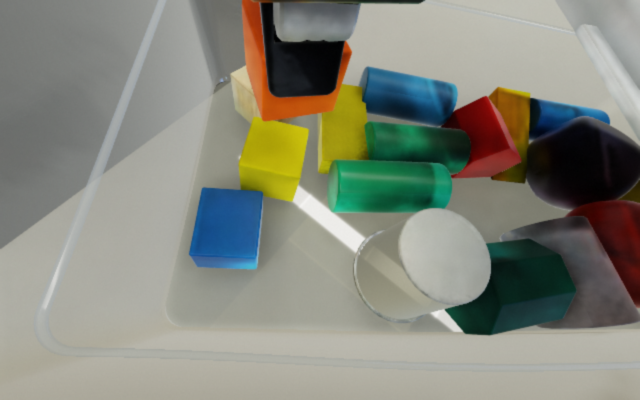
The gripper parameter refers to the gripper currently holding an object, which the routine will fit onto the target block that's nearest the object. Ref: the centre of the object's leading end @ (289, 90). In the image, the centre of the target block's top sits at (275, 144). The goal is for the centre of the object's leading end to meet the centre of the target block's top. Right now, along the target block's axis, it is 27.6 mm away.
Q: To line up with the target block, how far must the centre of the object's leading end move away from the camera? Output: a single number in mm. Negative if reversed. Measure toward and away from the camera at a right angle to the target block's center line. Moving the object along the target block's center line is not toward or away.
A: -8.1

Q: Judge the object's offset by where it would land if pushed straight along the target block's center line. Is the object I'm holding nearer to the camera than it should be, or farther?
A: It's farther than it should be.

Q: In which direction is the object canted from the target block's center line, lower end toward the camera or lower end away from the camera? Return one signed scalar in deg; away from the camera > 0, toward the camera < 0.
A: 0

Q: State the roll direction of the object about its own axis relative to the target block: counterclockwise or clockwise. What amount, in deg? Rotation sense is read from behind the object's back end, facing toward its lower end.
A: 27 degrees counterclockwise

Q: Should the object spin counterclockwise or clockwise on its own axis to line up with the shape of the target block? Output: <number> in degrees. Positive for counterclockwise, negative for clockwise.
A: -27

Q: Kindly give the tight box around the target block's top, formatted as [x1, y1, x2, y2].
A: [237, 114, 309, 177]

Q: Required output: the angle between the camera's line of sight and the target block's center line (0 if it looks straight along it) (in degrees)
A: 36

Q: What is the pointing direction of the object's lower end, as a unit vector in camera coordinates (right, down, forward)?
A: [-0.18, 0.41, 0.90]

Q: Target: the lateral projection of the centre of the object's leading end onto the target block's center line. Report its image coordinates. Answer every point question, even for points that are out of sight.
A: (278, 104)
